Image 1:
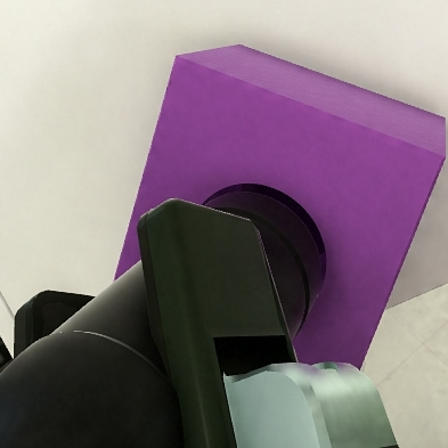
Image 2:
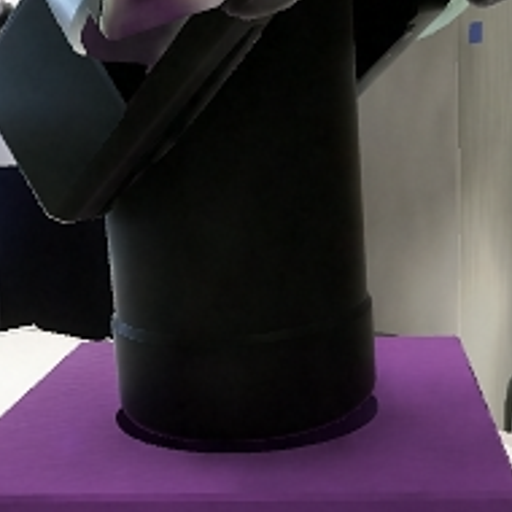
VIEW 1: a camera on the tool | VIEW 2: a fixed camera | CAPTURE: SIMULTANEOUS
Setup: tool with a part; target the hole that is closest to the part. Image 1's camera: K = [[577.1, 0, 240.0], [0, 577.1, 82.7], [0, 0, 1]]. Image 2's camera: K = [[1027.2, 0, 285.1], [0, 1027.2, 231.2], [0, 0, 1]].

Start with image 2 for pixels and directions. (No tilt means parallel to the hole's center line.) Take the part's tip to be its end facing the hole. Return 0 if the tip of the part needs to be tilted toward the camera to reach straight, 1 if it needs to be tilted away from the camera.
0
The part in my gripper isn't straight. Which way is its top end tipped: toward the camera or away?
Toward the camera.
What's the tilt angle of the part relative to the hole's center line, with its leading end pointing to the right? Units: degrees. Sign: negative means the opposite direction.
2.0
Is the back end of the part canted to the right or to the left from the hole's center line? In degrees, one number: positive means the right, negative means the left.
-2.0
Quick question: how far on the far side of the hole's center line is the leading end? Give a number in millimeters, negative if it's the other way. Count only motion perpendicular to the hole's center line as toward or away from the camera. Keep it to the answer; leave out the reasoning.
-0.2
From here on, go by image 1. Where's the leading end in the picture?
(253, 257)
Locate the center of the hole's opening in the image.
(254, 254)
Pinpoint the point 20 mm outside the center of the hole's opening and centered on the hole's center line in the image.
(222, 296)
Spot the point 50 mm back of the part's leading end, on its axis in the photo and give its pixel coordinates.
(132, 408)
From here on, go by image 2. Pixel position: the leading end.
(249, 399)
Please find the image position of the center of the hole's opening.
(248, 407)
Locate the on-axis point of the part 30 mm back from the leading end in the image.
(230, 160)
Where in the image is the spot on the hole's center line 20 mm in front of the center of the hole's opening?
(241, 249)
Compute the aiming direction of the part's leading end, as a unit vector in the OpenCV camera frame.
[0.07, 0.98, 0.18]
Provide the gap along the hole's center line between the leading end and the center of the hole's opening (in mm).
1.0 mm
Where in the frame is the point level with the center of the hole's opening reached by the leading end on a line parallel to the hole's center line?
(250, 407)
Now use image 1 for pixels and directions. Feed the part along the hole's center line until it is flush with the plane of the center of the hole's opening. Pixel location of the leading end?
(255, 255)
